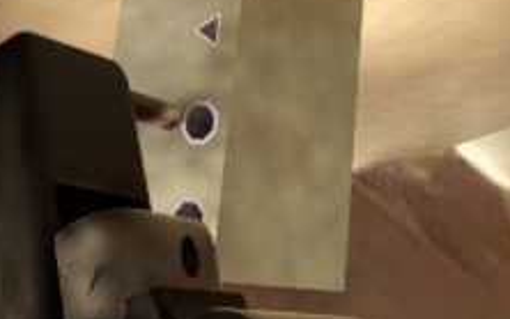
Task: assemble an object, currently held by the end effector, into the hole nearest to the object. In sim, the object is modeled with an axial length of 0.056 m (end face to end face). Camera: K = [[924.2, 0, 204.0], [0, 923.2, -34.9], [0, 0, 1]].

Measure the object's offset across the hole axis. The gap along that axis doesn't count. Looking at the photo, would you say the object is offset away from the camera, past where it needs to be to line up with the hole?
Yes
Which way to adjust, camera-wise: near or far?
Near.
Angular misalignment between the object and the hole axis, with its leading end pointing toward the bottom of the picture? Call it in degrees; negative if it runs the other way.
1
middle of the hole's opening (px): (199, 122)
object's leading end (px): (170, 117)
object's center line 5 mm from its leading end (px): (149, 110)
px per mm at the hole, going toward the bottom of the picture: 6.4
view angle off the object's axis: 42°
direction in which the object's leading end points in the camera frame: [0.61, 0.32, 0.72]
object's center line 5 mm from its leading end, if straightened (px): (150, 111)
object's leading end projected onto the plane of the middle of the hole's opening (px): (175, 119)
